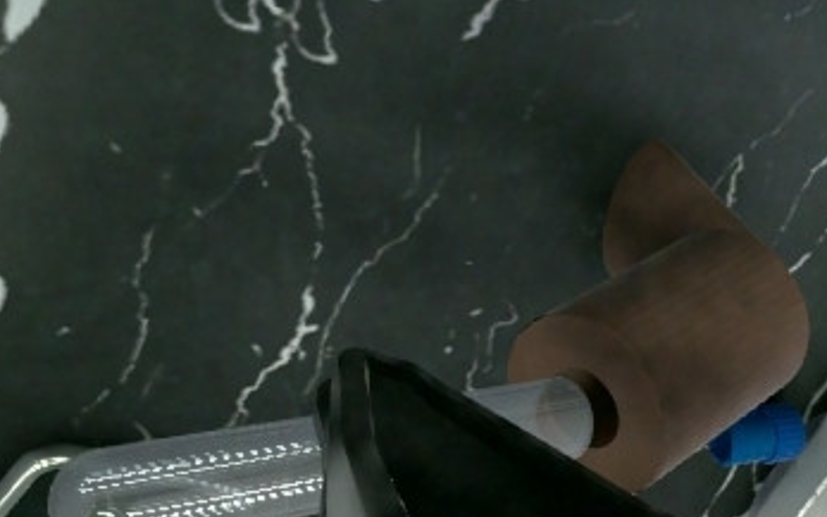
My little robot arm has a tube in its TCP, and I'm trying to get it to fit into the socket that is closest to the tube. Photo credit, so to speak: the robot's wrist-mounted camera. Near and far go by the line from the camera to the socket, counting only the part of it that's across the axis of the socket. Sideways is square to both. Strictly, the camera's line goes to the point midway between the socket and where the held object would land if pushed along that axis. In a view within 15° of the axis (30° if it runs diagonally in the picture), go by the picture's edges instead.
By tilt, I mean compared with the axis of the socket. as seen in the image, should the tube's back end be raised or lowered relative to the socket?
it should be lowered.
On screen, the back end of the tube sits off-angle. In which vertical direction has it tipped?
Up
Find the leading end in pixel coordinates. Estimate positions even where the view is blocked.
(562, 419)
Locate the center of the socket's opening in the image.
(582, 408)
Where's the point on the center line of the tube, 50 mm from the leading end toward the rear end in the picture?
(270, 472)
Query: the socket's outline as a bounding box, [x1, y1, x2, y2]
[548, 367, 618, 448]
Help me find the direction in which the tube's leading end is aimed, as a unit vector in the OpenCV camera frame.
[0.75, -0.13, 0.65]
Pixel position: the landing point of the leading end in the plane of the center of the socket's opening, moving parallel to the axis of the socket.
(580, 407)
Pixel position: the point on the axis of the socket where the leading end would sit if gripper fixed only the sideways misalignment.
(564, 420)
